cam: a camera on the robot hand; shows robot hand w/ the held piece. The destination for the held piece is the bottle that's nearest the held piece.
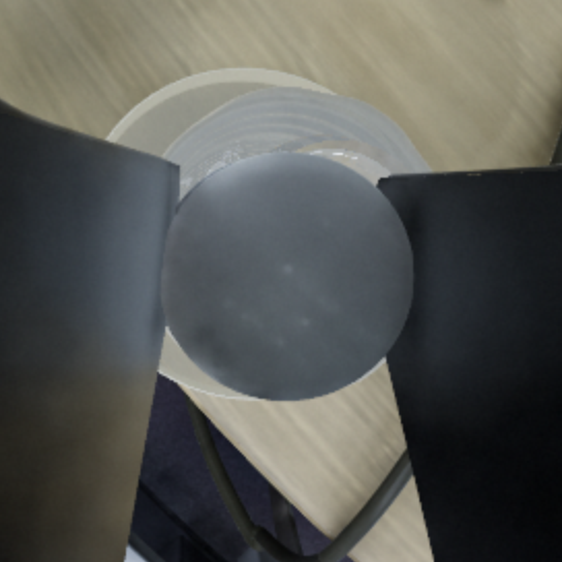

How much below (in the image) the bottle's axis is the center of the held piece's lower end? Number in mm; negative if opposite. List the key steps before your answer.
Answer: Leading end at (278, 273), bottle at (343, 231)
Gap along the axis ≈ 8.0 mm
Pushed straight on, it lands at (271, 272)
Its miss has a component of 39.8 px down in the image
Scale that way ≈ 7.48 px/mm
Offset = 39.8 / 7.48 = 5.3 mm
=> 5.3
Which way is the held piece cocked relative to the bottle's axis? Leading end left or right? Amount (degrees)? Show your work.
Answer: Leading end at (278, 273)
10 mm back along its center line: (288, 277)
If it were straight, that would be at (289, 276)
The difference has a component of 0.8 px left
At about 9.63 px/mm, that's 0.8 / 9.63 = 0.1 mm
Its tail end leans asin(0.1 / 10) = 1° that way, so its leading end points right
=> Right, 1°
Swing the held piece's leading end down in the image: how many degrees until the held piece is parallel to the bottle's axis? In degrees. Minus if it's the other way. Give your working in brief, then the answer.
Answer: Leading end at (278, 273)
10 mm back along its center line: (288, 277)
If it were straight, that would be at (289, 276)
The difference has a component of 0.5 px down in the image
At about 9.43 px/mm, that's 0.5 / 9.43 = 0.1 mm
Its tail end leans asin(0.1 / 10) = 1° that way, so its leading end points up in the image
=> 1
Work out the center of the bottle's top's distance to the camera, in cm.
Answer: 9.0 cm
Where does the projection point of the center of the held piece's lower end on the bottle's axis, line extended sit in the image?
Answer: (356, 228)
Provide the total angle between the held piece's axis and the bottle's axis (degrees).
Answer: 1°
